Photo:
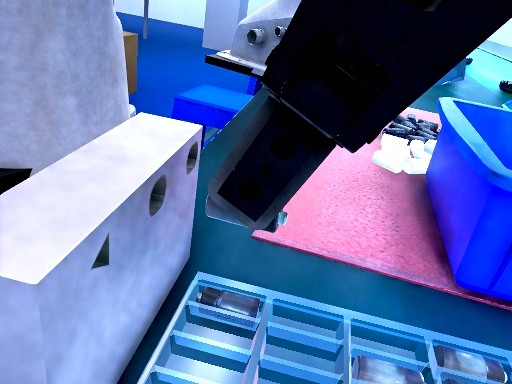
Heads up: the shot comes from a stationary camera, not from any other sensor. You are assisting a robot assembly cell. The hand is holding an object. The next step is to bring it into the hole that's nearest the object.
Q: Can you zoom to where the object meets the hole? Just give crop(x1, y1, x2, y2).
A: crop(120, 110, 340, 330)
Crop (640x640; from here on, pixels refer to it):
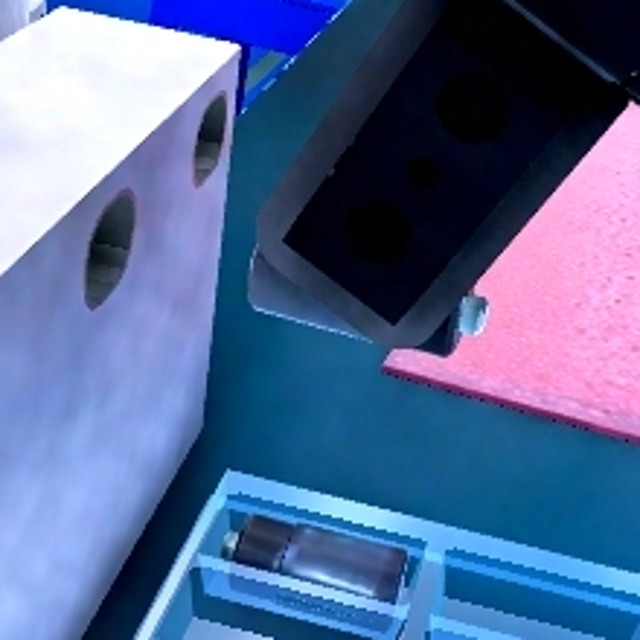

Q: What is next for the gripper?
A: Tilt the object's tail end 5.3° farther from the camera, pivoting on its leading end. Shift the object 2.8 mm down in the image and 1.7 mm closer to the camera. Then guide it straight in.

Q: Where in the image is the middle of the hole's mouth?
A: (110, 248)

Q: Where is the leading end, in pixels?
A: (265, 259)

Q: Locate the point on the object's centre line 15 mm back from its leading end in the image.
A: (388, 292)

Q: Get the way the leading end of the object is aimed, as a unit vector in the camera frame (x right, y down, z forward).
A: [-0.95, -0.25, 0.19]

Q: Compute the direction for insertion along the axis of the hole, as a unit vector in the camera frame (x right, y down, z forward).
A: [-0.97, -0.22, 0.09]

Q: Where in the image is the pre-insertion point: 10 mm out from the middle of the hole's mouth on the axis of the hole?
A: (193, 267)

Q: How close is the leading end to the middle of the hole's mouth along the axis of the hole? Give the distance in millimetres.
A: 17.7 mm

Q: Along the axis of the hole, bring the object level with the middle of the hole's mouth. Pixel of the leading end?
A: (121, 226)

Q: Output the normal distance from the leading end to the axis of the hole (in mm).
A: 3.3

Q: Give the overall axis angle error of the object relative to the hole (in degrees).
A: 5.6
